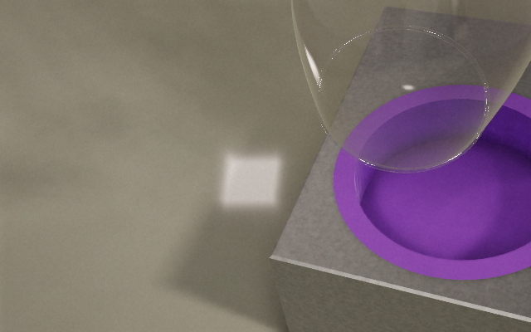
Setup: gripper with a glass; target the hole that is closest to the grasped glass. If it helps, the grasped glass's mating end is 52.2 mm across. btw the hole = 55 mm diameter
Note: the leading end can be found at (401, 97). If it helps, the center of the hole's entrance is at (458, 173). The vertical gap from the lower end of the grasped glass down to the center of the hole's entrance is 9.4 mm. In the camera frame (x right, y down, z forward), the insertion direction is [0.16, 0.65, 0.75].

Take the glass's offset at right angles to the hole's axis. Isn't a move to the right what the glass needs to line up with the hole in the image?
Yes
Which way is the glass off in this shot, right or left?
It's off to the left.
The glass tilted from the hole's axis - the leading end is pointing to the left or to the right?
left
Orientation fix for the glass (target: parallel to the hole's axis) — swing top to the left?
yes
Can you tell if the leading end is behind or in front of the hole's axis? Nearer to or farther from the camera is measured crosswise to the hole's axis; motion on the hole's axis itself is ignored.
behind
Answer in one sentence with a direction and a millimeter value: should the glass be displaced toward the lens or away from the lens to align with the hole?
It should be displaced 19.8 mm toward the lens.
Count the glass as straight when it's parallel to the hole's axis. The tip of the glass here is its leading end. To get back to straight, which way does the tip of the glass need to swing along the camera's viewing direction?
Toward the camera
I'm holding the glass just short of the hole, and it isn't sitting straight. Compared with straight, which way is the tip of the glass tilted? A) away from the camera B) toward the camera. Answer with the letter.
A
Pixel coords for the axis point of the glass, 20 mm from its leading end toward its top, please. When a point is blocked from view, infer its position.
(408, 54)
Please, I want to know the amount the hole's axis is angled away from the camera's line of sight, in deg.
40
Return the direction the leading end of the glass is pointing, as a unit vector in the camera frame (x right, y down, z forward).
[0.06, 0.47, 0.88]
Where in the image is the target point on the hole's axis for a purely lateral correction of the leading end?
(459, 149)
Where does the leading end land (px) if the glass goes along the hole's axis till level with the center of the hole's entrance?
(403, 120)
